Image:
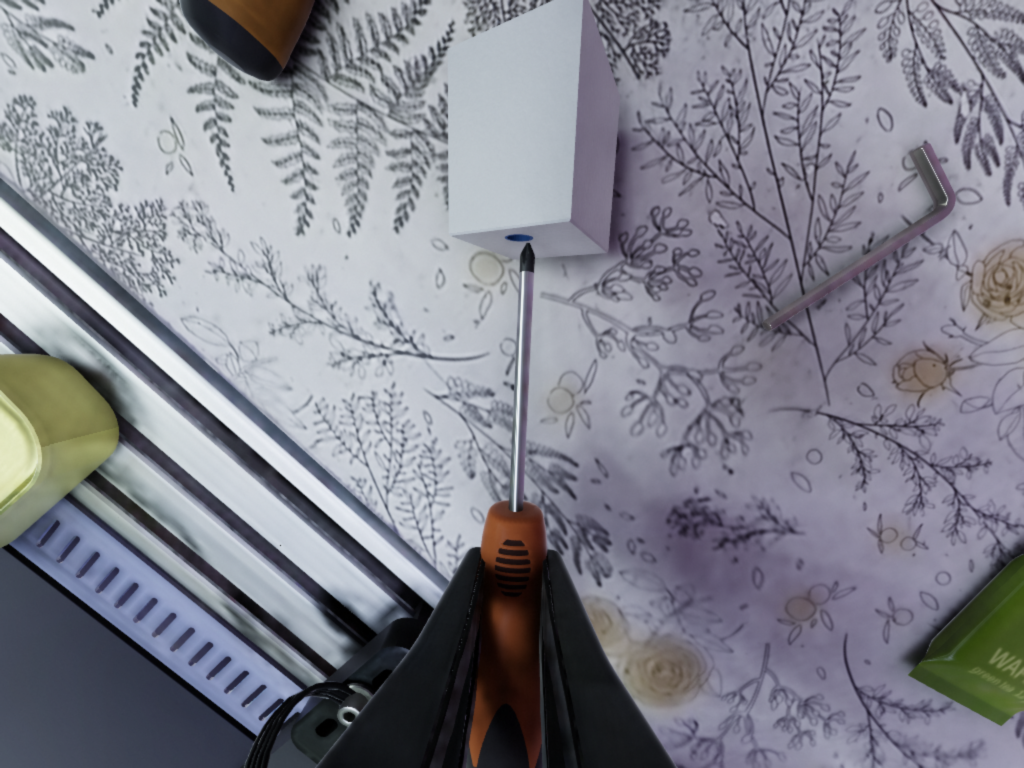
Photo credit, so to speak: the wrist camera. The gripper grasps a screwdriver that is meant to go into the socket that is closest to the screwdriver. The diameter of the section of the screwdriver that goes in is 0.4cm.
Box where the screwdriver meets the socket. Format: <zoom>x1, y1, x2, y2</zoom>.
<zoom>470, 200, 610, 340</zoom>
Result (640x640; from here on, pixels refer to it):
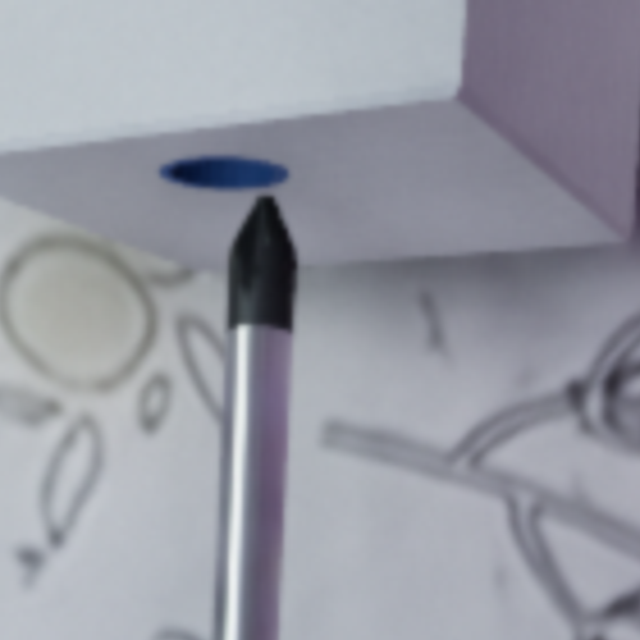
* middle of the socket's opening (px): [223, 174]
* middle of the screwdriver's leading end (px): [265, 198]
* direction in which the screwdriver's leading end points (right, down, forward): [0.05, -1.00, -0.06]
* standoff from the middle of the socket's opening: 2 mm
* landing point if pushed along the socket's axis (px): [267, 156]
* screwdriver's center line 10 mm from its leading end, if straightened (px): [259, 378]

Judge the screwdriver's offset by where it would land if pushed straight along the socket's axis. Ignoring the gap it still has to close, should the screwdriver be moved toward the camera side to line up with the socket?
No

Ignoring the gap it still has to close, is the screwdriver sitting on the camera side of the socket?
Yes
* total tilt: 7.2 degrees
